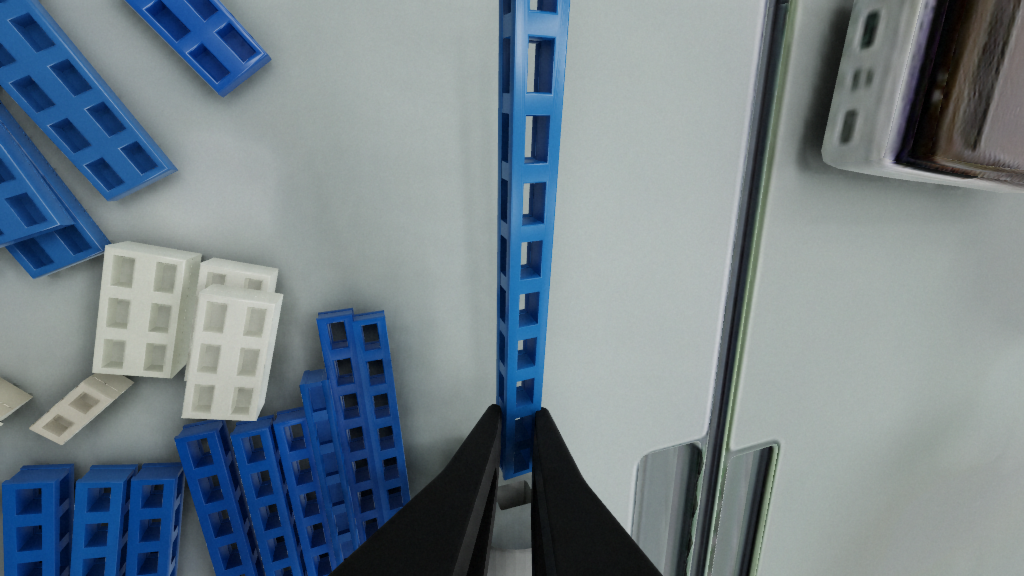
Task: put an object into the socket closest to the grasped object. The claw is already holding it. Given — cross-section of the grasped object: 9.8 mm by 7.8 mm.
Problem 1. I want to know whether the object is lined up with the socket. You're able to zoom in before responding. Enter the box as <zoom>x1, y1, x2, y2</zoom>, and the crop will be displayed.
<zoom>410, 280, 660, 530</zoom>
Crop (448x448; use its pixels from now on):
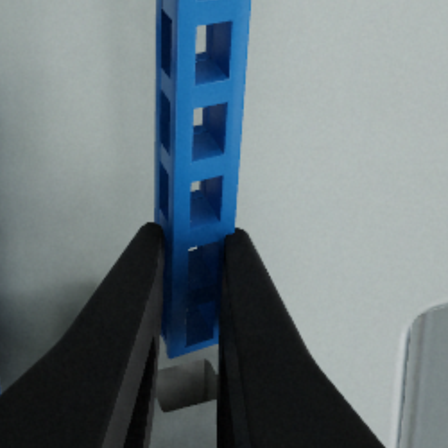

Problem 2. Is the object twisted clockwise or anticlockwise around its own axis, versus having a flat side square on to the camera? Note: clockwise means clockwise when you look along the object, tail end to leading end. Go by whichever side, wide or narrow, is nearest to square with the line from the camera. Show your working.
Across its leading end, its midline runs from (160, 340) to (218, 322)
Square to the camera, that would run from (158, 329) to (220, 332)
So it's rolled about 24° anticlockwise
=> Anticlockwise

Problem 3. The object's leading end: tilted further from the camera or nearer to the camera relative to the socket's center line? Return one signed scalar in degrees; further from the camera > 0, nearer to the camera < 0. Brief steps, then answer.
If it were straight, the object would be seen about 53° from end-on
It's seen about 40° from end-on
Its tail end leans 53 - 40 = 13° nearer to the camera, so its leading end points further from the camera
=> +13

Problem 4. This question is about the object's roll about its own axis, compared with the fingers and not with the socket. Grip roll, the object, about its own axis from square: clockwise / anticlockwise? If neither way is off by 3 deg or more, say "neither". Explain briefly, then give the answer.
Across its leading end, its midline runs from (160, 340) to (218, 322)
Square in the fingers, that would run from (159, 329) to (220, 333)
So it's rolled about 25° anticlockwise
=> Anticlockwise

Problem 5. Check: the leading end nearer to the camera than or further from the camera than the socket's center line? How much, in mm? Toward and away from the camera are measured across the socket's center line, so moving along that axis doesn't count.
3.0 mm nearer

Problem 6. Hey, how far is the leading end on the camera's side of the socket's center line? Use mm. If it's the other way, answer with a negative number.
+3.0
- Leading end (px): (189, 331)
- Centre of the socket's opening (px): (186, 384)
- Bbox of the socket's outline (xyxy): [145, 358, 229, 413]
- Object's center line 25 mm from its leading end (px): (194, 208)
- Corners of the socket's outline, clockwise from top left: (145, 373), (207, 358), (229, 396), (163, 413)
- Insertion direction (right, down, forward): [-0.02, 0.97, 0.23]
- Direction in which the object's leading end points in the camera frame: [-0.02, 0.90, 0.44]
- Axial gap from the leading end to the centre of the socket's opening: 12.4 mm
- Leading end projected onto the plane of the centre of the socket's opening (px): (188, 397)
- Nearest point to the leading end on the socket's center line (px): (188, 319)
